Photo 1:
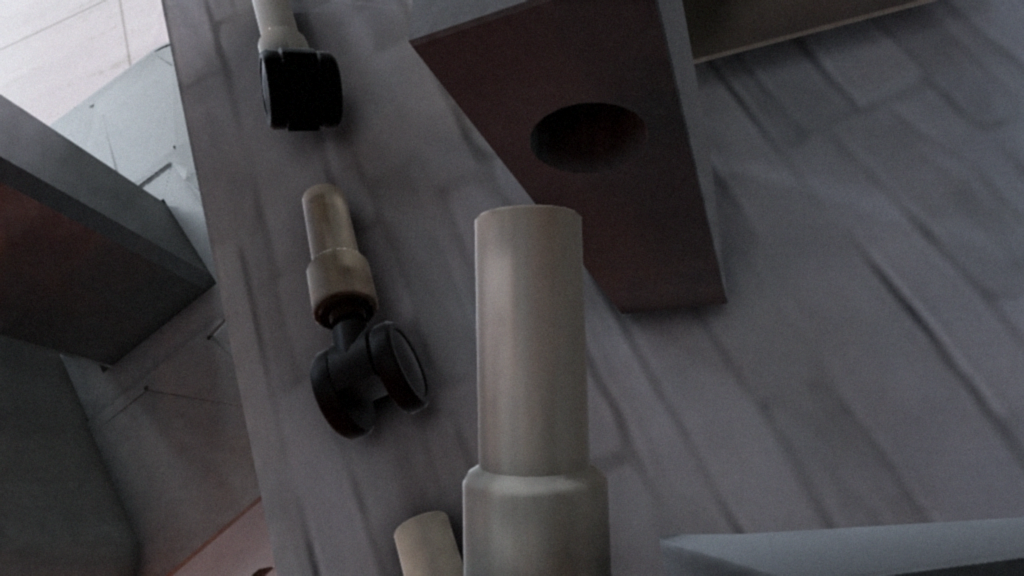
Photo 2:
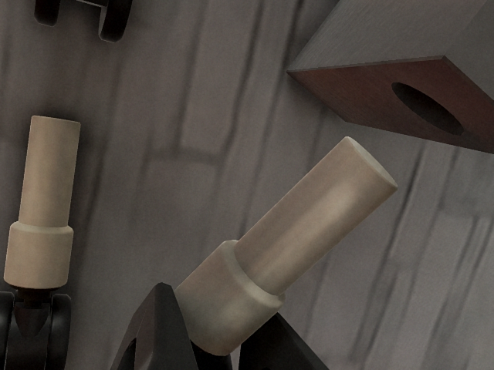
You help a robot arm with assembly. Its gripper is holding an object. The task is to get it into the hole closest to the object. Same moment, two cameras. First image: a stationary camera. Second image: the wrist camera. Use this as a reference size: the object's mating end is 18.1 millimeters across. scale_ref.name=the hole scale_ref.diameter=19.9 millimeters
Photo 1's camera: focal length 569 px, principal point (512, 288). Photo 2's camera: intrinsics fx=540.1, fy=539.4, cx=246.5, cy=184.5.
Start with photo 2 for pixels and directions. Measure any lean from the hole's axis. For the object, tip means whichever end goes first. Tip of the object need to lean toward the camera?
No

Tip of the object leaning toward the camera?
Yes

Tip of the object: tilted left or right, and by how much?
Right by 8.8°

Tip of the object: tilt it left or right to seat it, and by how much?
Left by 8.8°

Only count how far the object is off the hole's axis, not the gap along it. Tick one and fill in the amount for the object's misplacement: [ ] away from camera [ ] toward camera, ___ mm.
Toward camera, 12 mm

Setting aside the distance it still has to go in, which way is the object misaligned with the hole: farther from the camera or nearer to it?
Nearer
